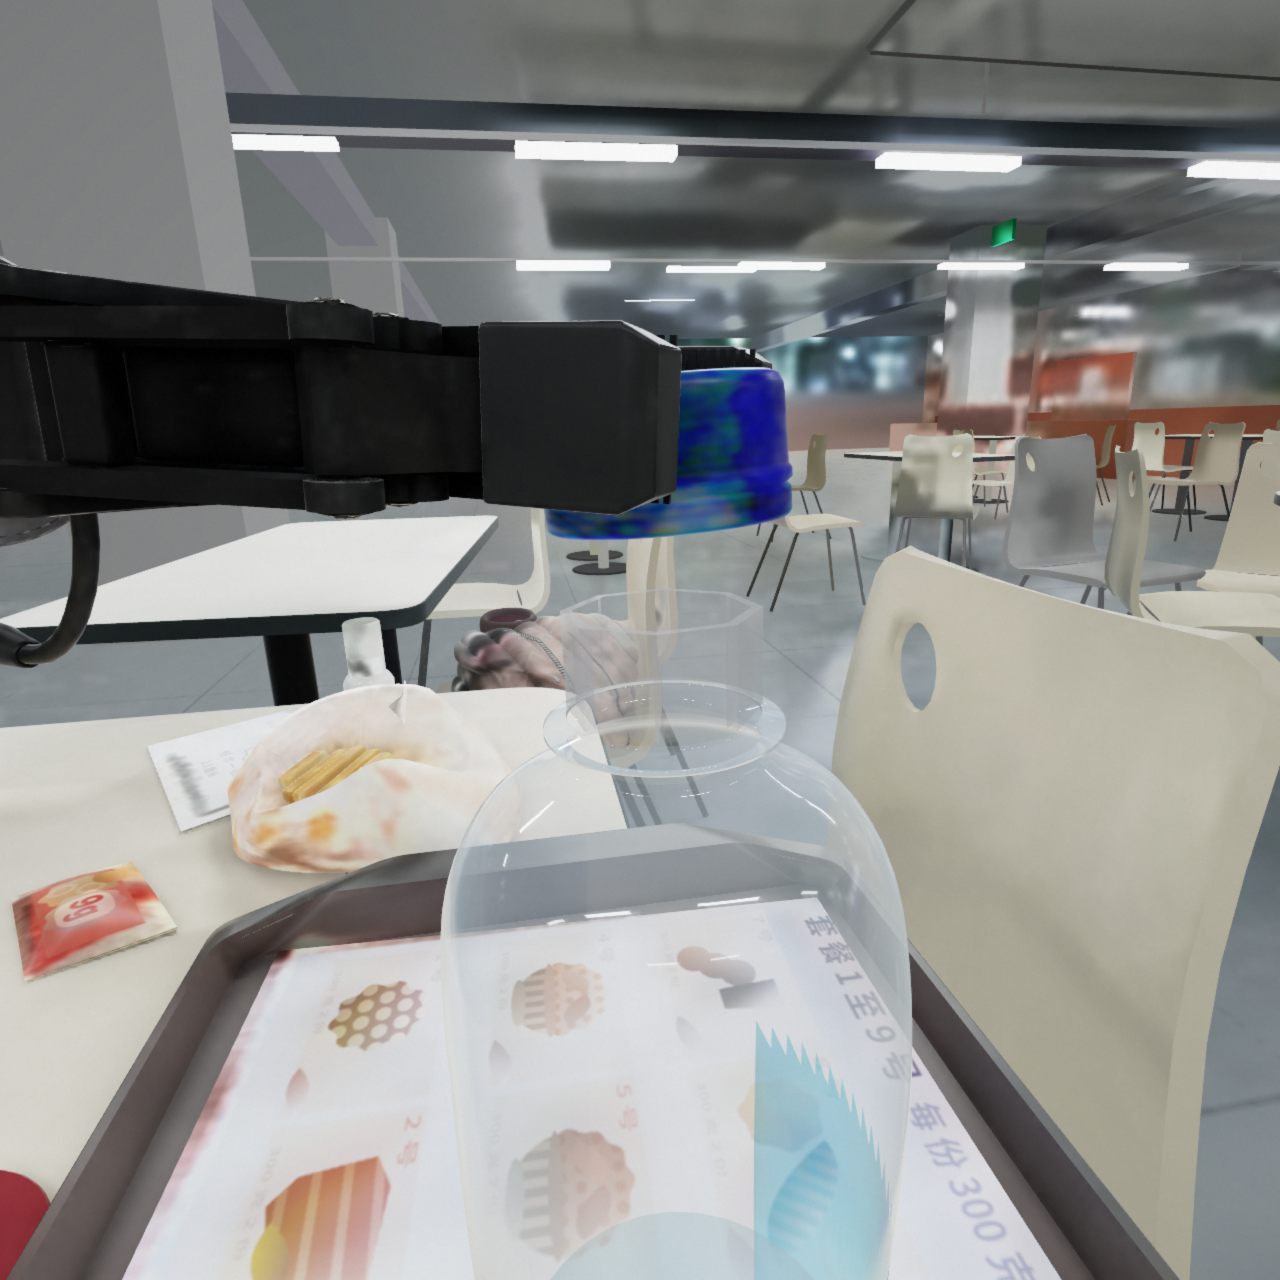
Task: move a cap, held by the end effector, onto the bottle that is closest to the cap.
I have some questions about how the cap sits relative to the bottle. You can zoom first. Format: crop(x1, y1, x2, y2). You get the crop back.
crop(460, 270, 870, 680)
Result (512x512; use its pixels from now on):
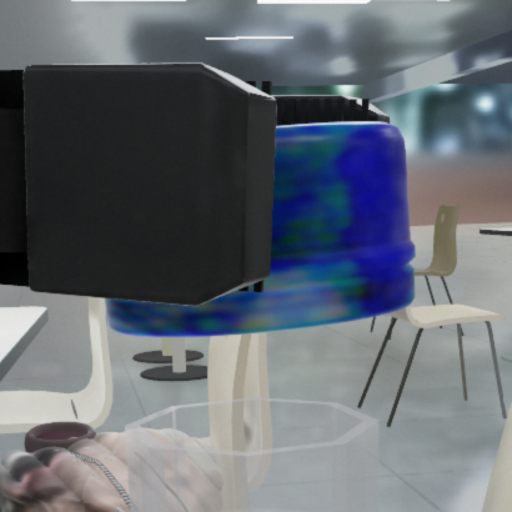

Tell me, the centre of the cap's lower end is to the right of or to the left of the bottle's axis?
Right

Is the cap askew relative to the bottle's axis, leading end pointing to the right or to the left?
Right

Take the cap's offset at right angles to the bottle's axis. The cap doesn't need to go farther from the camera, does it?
No, it doesn't.

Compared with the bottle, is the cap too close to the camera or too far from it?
Too far
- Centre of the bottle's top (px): (251, 423)
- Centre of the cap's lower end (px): (260, 313)
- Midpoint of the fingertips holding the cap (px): (337, 181)
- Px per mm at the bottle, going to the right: 9.6
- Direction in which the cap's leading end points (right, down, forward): [0.09, 0.96, 0.26]
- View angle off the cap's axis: 84°

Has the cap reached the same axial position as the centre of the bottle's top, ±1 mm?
No
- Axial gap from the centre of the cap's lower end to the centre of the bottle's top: 11.0 mm
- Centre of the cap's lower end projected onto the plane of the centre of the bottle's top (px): (263, 417)
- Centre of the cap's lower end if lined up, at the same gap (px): (247, 316)
